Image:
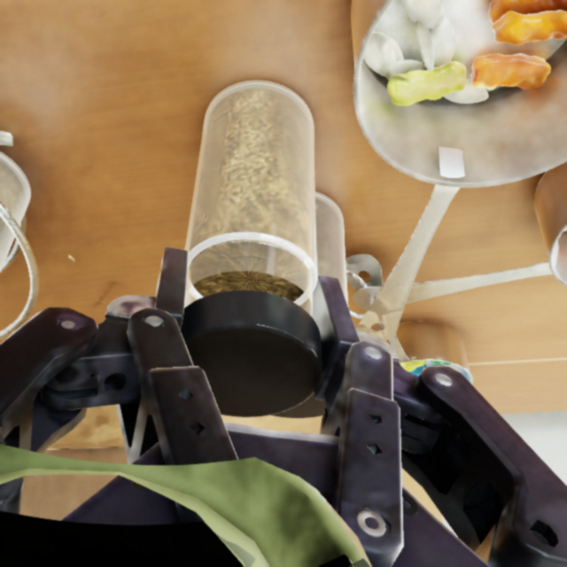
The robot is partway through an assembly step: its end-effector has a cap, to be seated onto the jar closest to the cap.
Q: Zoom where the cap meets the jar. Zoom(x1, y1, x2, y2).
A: zoom(130, 200, 360, 430)
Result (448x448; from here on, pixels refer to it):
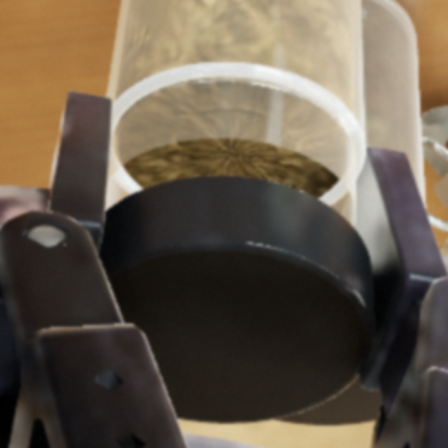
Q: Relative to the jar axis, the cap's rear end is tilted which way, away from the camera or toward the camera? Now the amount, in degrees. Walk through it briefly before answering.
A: Leading end at (225, 275)
10 mm back along its center line: (222, 329)
If it were straight, that would be at (221, 334)
The difference has a component of 4.7 px toward the camera
At about 3.22 px/mm, that's 4.7 / 3.22 = 1.5 mm
Its rear end leans asin(1.5 / 10) = 9° that way, so its leading end points away from the camera
Final answer: 9° toward
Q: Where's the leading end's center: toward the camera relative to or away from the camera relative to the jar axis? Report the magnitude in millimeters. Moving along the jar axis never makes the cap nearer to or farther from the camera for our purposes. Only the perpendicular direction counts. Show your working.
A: Leading end at (225, 275), jar at (232, 160)
Gap along the axis ≈ 20.3 mm
Pushed straight on, it lands at (232, 168)
Its miss has a component of 7.4 px away from the camera
Scale that way ≈ 3.64 px/mm
Offset = 7.4 / 3.64 = 2.0 mm
Final answer: 2.0 mm away
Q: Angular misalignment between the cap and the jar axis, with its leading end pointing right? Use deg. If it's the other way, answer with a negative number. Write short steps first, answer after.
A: Leading end at (225, 275)
10 mm back along its center line: (222, 329)
If it were straight, that would be at (221, 334)
The difference has a component of 0.6 px right
At about 6.83 px/mm, that's 0.6 / 6.83 = 0.1 mm
Its rear end leans asin(0.1 / 10) = 1° that way, so its leading end points left
Final answer: -1
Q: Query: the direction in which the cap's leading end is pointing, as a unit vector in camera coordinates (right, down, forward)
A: [0.00, -0.71, 0.70]
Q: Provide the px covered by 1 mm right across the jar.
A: 6.2
